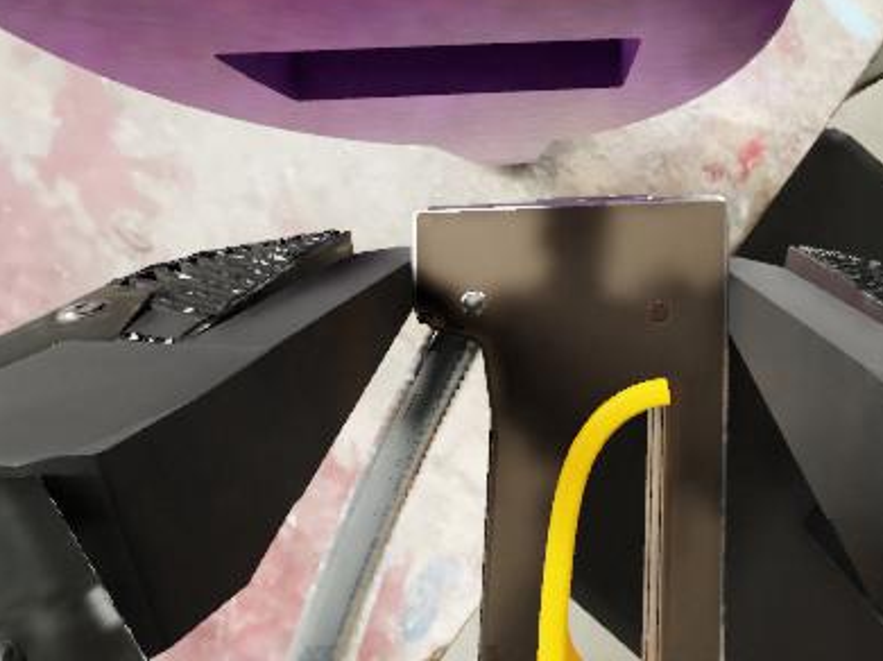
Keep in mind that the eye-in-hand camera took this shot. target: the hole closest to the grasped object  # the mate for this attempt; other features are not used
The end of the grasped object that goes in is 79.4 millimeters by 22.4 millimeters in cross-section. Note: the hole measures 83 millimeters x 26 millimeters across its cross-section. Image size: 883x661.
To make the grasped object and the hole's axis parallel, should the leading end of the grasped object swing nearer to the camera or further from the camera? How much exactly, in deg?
nearer, 1°

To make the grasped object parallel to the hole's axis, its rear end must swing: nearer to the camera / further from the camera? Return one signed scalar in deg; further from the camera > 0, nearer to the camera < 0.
+1

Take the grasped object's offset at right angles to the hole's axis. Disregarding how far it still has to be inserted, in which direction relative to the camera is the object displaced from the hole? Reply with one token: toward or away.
away

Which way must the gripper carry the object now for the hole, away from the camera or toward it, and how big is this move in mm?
Toward the camera, 18 mm.

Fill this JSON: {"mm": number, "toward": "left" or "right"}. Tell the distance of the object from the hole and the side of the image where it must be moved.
{"mm": 29, "toward": "left"}

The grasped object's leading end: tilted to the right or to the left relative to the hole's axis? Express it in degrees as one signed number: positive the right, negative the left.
+1

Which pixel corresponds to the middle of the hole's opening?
(446,73)

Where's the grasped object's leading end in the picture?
(570,199)

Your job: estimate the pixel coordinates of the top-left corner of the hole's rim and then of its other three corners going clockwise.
(206,54), (643,37), (623,87), (292,101)

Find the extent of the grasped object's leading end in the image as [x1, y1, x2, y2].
[422, 188, 717, 209]

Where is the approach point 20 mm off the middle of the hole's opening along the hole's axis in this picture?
(450,162)

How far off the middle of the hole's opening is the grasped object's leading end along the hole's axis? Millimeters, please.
27 mm

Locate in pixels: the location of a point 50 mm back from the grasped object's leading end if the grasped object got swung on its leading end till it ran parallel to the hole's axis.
(580,386)

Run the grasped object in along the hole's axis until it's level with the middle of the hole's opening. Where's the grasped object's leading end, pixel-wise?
(564,100)
